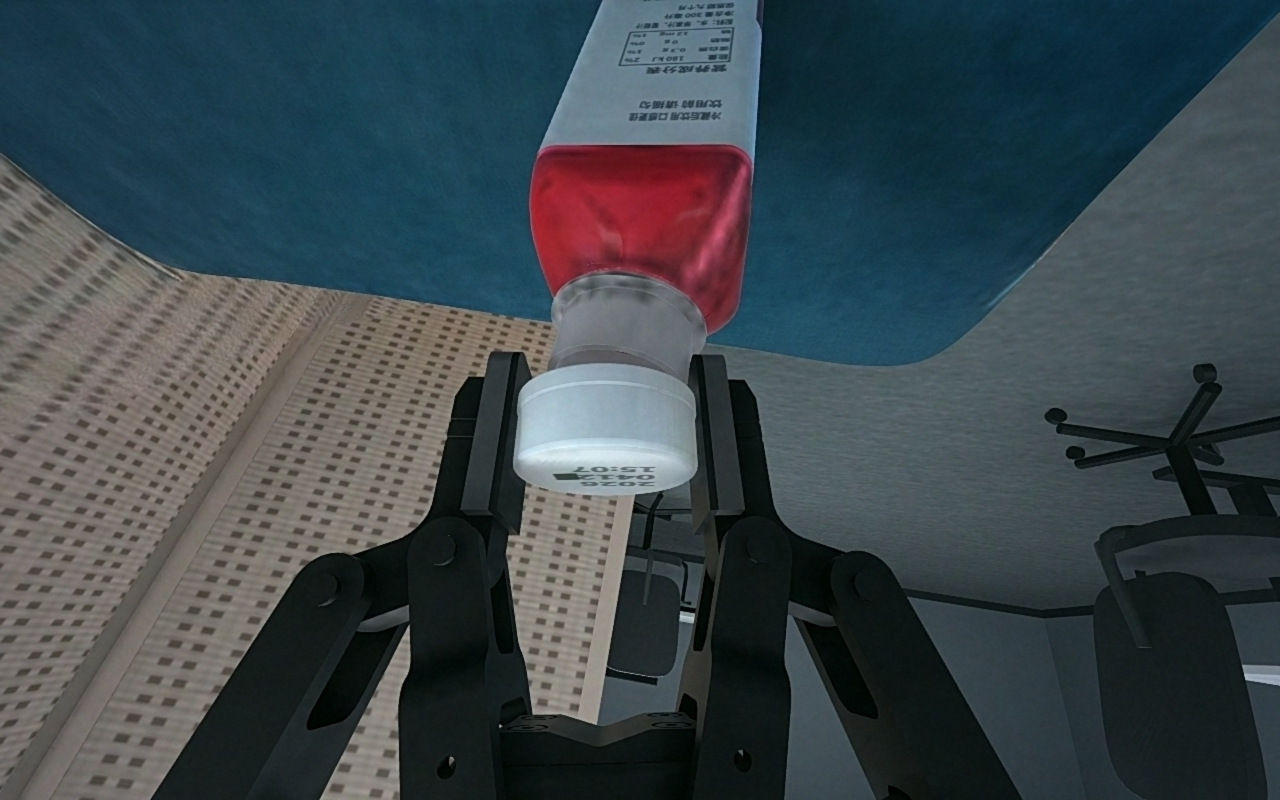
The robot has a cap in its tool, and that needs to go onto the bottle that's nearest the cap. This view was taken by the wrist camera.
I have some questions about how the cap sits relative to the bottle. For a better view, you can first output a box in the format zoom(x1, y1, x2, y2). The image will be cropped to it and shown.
zoom(450, 210, 740, 500)
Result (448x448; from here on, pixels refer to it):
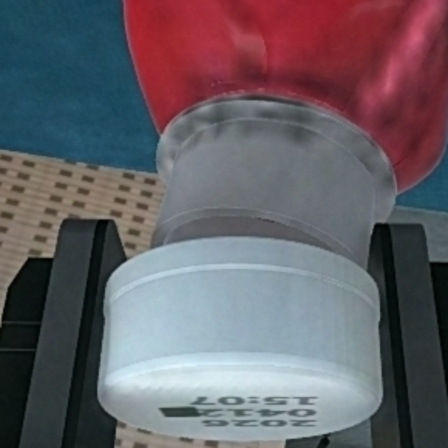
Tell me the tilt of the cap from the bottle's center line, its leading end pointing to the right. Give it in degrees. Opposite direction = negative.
-10
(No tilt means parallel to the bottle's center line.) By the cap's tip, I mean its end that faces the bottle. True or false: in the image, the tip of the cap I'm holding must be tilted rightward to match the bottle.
True
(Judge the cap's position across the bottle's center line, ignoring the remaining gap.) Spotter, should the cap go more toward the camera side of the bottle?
No
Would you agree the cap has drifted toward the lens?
Yes
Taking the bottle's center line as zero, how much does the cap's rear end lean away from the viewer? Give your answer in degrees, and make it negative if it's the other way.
+2
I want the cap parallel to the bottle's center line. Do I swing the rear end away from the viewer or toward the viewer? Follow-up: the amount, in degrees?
2 deg toward
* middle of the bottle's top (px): [256, 272]
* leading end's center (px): [243, 300]
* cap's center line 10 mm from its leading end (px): [242, 364]
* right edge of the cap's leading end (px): [374, 307]
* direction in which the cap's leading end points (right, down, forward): [-0.01, -0.91, 0.42]
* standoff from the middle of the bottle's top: 6 mm
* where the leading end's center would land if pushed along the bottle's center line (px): [251, 265]
